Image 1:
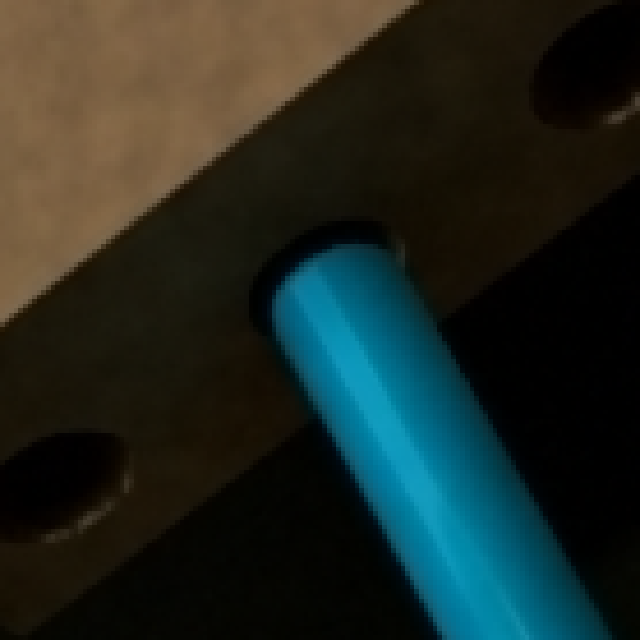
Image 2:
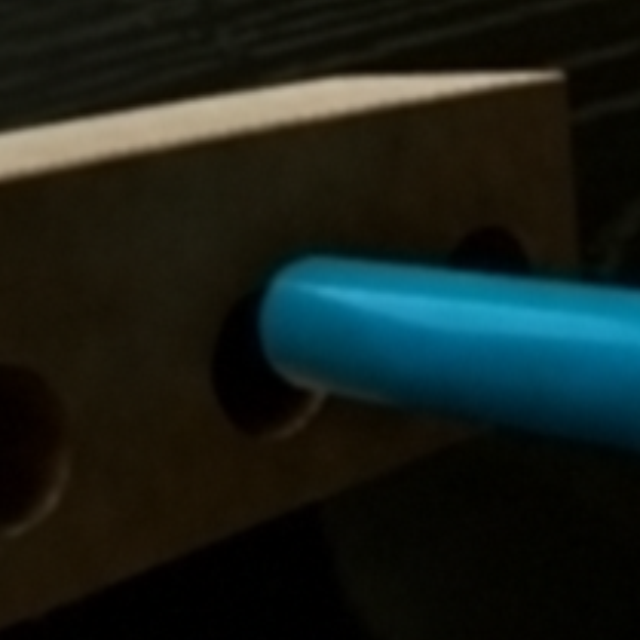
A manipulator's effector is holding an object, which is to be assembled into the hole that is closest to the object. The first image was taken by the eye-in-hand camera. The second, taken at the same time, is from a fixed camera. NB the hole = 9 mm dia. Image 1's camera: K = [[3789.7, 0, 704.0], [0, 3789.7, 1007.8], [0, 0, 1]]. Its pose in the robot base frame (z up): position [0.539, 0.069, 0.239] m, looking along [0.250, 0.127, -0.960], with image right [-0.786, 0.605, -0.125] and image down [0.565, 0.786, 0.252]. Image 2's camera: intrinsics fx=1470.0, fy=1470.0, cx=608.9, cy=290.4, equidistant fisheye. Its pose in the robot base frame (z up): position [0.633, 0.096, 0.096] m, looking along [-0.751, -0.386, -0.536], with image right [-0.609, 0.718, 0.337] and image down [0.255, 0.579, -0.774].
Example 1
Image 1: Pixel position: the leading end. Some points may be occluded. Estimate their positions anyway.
(329, 284)
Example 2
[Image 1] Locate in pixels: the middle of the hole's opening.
(327, 281)
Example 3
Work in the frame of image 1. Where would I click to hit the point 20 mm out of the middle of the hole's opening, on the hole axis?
(489, 569)
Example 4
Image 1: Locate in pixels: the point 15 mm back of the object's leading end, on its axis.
(452, 502)
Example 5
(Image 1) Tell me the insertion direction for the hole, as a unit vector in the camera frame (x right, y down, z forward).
[-0.45, -0.80, 0.40]
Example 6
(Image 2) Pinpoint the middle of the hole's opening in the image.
(274, 362)
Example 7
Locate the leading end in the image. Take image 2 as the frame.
(301, 320)
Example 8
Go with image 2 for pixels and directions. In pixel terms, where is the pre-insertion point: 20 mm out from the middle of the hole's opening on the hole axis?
(535, 409)
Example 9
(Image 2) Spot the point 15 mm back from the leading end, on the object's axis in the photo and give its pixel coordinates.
(495, 349)
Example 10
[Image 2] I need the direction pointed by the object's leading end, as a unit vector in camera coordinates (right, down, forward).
[-0.79, -0.08, 0.61]
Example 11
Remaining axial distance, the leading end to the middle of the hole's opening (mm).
2.1 mm
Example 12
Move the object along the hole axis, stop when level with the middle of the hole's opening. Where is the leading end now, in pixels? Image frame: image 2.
(277, 316)
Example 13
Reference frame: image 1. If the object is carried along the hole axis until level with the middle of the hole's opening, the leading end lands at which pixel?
(312, 254)
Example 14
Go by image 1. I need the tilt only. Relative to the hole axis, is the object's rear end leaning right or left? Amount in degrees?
0 degrees
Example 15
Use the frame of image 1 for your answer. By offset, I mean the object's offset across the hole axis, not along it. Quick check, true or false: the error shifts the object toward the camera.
True
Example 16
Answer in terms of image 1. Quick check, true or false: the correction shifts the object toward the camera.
False
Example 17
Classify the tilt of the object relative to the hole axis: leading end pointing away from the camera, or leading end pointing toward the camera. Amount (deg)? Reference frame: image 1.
0 degrees
